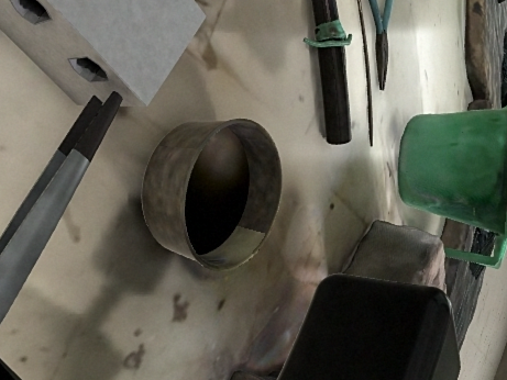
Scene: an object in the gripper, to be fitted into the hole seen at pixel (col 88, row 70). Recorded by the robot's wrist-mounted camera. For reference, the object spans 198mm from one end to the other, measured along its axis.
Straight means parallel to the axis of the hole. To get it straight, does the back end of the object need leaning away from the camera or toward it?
Away from the camera
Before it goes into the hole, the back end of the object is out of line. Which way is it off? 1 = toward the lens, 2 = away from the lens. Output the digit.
1
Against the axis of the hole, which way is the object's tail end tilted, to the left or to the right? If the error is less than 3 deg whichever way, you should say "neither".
right
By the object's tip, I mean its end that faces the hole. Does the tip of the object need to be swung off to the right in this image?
Yes.
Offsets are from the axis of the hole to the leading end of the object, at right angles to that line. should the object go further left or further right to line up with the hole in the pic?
further left
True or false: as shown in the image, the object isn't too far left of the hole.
True
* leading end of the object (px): (107, 97)
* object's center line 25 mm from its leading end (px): (79, 145)
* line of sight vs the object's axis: 62 deg
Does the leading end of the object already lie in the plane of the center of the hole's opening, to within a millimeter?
no
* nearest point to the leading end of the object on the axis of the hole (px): (83, 77)
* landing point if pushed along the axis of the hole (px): (113, 89)
